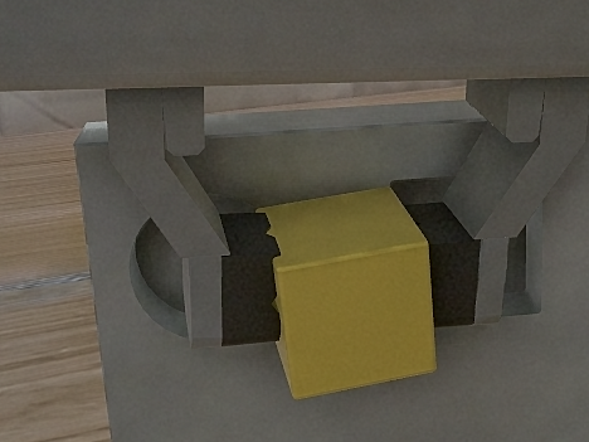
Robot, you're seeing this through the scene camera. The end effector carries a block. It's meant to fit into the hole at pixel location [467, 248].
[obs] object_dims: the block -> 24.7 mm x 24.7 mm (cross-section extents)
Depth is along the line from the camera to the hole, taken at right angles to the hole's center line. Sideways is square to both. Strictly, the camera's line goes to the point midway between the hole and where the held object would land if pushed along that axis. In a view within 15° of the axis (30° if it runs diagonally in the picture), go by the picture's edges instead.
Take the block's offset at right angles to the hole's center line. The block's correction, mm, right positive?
23.9 mm
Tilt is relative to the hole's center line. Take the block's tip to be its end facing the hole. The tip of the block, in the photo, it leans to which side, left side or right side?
left
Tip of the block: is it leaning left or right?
Left.
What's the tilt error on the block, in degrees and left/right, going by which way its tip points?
4° left
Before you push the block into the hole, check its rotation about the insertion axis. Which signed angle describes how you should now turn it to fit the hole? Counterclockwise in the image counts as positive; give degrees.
-4°
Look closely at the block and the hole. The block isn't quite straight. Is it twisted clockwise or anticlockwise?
anticlockwise
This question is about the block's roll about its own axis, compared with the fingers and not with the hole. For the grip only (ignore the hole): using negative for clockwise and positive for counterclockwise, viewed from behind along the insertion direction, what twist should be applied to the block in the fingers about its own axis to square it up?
-7°
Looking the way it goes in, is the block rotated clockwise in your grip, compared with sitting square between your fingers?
No
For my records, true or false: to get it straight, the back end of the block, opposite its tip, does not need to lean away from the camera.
True
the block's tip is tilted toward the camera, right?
yes
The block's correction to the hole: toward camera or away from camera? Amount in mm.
Away from camera, 10.4 mm.
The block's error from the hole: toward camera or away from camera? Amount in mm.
Toward camera, 10.4 mm.
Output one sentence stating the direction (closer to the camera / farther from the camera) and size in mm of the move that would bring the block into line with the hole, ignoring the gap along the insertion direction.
Move it 10.4 mm farther from the camera.
